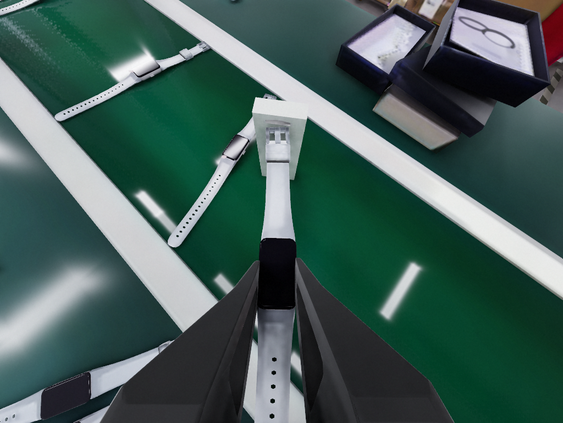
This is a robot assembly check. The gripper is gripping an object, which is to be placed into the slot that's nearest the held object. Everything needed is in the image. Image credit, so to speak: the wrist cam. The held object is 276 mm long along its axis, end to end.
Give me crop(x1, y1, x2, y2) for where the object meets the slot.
crop(230, 90, 340, 200)
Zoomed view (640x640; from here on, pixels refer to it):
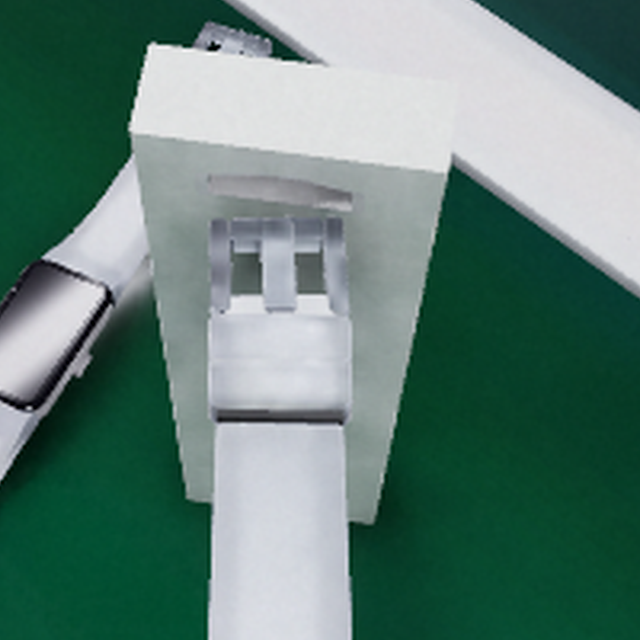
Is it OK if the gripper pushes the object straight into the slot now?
No. Swing the object's tail end 7° left, pivoting on its leading end. Move the object 0.5 mm left and 3.6 mm closer to the camera. Then push it straight in.
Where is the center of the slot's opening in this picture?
x=279, y=189
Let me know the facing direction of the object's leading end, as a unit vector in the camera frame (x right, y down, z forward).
[0.00, -0.95, 0.32]
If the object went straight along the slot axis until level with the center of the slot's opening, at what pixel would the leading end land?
x=279, y=208
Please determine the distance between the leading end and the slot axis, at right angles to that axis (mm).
3.6 mm
